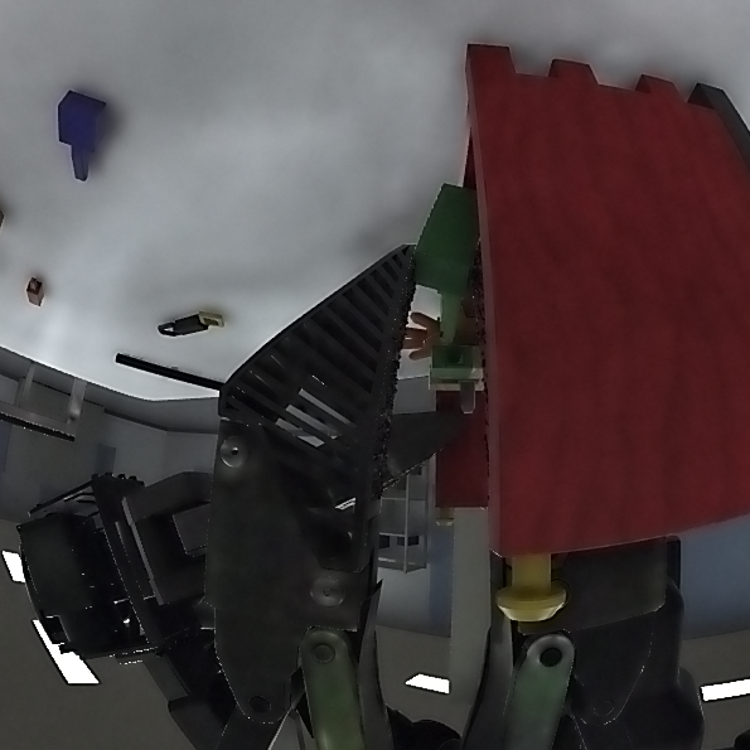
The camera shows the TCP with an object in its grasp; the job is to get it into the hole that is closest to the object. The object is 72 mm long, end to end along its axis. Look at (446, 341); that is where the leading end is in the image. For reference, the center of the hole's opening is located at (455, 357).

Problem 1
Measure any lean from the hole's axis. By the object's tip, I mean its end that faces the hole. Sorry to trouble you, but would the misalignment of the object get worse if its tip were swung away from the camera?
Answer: No
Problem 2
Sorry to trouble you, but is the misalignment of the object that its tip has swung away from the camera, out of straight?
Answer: No
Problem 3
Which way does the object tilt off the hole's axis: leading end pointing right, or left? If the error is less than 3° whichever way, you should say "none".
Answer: none
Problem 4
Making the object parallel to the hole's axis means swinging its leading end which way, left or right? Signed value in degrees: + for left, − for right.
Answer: +1.5
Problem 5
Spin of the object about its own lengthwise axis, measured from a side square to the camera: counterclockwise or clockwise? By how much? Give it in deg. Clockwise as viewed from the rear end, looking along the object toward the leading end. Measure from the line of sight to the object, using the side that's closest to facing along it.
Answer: 9.7° clockwise
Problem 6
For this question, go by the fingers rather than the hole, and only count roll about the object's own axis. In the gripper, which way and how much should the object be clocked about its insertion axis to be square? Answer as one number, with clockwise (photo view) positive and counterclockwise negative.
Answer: -16.4°
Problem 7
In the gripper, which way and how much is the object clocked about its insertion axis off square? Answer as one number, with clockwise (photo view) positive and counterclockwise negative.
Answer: 16.4°
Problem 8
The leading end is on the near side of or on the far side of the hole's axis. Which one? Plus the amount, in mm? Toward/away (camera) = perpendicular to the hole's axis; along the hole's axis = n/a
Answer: 4.6 mm to the far side
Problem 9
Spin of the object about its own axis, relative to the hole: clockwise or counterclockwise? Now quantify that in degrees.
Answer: 16.5° clockwise
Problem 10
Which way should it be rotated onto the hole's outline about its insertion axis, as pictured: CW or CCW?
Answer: CCW
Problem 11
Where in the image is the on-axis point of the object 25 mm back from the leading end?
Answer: (451, 306)
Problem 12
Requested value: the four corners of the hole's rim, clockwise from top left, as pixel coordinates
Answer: (447, 350), (463, 350), (463, 363), (446, 363)
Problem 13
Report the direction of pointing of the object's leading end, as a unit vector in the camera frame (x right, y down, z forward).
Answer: [0.01, 0.52, 0.85]
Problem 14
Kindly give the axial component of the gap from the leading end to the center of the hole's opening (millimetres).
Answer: 2.1
